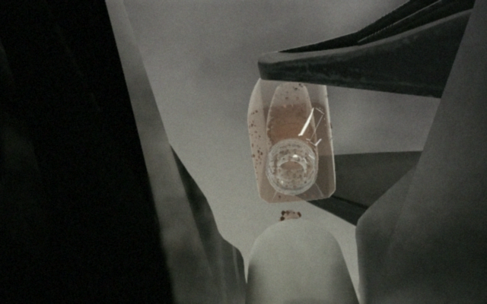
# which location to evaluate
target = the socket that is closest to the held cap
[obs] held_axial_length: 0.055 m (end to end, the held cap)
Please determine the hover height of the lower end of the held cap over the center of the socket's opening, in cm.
1.8
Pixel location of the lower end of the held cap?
(290, 218)
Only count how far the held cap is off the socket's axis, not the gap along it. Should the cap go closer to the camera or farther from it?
Closer
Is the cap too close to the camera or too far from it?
Too far
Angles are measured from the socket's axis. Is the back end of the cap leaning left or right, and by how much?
Right, 3°
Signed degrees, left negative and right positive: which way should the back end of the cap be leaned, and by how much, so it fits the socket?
-3°
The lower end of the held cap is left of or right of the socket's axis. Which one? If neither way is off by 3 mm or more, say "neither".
neither
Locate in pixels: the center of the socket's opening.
(291, 174)
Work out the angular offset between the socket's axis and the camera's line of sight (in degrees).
24
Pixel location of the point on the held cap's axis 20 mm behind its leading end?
(294, 254)
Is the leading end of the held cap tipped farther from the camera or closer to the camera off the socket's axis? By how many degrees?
11 degrees farther
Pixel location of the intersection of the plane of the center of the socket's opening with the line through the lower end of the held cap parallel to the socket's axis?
(293, 181)
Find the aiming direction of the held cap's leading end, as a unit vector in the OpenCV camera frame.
[0.04, -0.19, 0.98]
